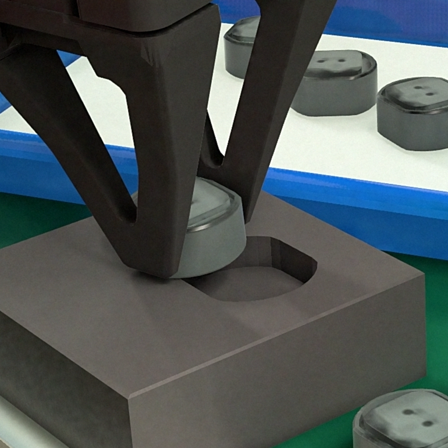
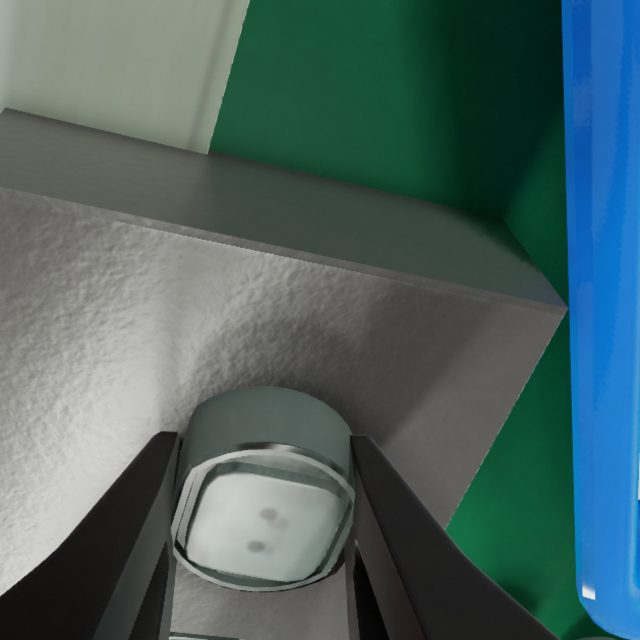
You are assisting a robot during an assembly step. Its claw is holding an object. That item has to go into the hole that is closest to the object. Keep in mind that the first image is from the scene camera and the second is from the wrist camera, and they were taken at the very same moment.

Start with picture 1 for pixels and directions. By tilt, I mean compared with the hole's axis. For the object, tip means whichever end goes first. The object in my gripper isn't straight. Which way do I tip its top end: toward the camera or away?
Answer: Away from the camera.
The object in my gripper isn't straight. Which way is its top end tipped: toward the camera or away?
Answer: Toward the camera.
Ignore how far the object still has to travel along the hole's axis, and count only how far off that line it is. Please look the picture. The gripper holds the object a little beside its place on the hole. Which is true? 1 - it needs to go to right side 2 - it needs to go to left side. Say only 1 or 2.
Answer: 1
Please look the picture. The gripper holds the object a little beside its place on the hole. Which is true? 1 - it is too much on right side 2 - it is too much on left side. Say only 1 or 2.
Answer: 2
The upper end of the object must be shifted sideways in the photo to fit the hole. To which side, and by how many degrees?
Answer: Right, 3°
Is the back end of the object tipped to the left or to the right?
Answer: left
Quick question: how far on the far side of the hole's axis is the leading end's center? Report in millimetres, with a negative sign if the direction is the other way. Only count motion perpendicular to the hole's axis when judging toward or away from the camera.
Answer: +9.5
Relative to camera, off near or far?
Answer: Far
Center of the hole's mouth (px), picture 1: [246, 267]
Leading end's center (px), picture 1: [187, 250]
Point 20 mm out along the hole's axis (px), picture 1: [240, 189]
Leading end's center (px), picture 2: [262, 455]
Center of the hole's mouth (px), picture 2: [271, 526]
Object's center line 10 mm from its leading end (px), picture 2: [262, 508]
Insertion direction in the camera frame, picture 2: [-0.08, -0.49, 0.87]
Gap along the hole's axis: 0.7 mm
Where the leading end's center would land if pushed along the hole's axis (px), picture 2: [262, 451]
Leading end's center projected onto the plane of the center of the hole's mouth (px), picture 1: [188, 253]
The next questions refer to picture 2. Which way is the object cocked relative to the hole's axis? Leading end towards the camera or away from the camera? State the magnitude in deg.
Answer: 1° away
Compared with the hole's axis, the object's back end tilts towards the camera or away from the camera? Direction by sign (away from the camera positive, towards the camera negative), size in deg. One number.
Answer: -1
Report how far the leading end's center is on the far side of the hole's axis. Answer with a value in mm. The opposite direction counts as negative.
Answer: -16.3
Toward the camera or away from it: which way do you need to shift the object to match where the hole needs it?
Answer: Away
